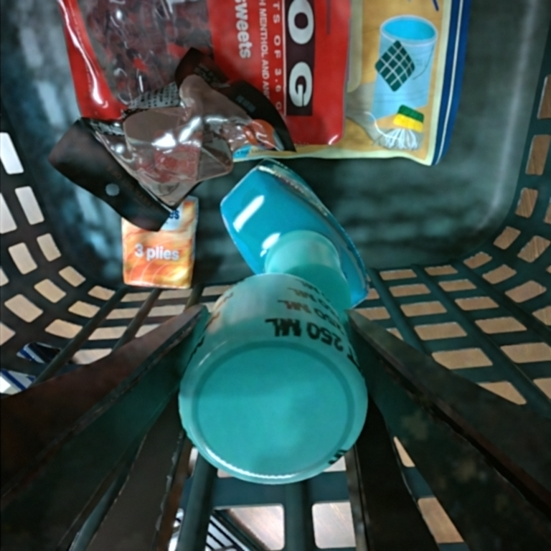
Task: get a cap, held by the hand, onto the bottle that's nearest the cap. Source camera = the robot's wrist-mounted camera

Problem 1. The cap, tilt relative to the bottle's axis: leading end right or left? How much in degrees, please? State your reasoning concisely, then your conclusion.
Leading end at (273, 335)
20 mm back along its center line: (273, 383)
If it were straight, that would be at (272, 396)
The difference has a component of 2.4 px right
At about 5.26 px/mm, that's 2.4 / 5.26 = 0.5 mm
Its back end leans asin(0.5 / 20) = 1° that way, so its leading end points left
=> left, 1 degree

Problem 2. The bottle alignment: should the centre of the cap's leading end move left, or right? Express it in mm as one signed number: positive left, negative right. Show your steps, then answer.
Leading end at (273, 335), bottle at (309, 305)
Gap along the axis ≈ 10.8 mm
Pushed straight on, it lands at (274, 312)
Its miss has a component of 35.8 px left
Scale that way ≈ 3.51 px/mm
Offset = 35.8 / 3.51 = 10.2 mm
=> -10.2

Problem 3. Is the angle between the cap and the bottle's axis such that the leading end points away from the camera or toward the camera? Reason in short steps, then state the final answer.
If it were straight, the cap would be seen about 35° from end-on
It's seen about 26° from end-on
Its back end leans 35 - 26 = 9° toward the camera, so its leading end points away from the camera
=> away

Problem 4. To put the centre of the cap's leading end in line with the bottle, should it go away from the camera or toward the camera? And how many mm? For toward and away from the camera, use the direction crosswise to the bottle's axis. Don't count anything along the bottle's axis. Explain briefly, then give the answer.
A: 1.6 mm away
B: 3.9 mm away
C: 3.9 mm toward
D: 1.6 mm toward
Leading end at (273, 335), bottle at (309, 305)
Gap along the axis ≈ 10.8 mm
Pushed straight on, it lands at (274, 312)
Its miss has a component of 4.9 px away from the camera
Scale that way ≈ 3.04 px/mm
Offset = 4.9 / 3.04 = 1.6 mm
=> D
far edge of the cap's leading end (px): (280, 391)
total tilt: 9 degrees
